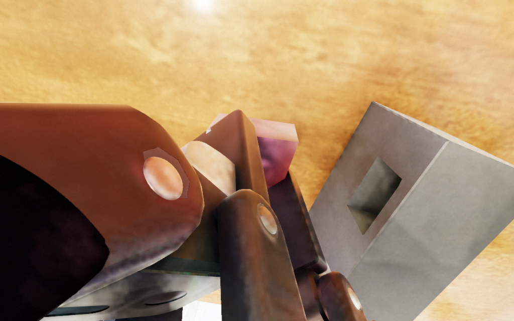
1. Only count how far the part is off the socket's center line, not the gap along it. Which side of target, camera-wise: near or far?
Near.

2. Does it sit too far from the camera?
No.

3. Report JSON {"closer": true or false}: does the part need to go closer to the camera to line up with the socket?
{"closer": false}

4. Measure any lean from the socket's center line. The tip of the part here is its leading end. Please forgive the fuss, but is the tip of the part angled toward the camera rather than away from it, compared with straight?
Yes

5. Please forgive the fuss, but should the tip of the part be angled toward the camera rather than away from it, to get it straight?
No

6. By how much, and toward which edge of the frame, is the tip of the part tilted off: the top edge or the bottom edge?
4° toward the top edge

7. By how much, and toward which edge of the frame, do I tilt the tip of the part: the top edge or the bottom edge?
4° toward the bottom edge
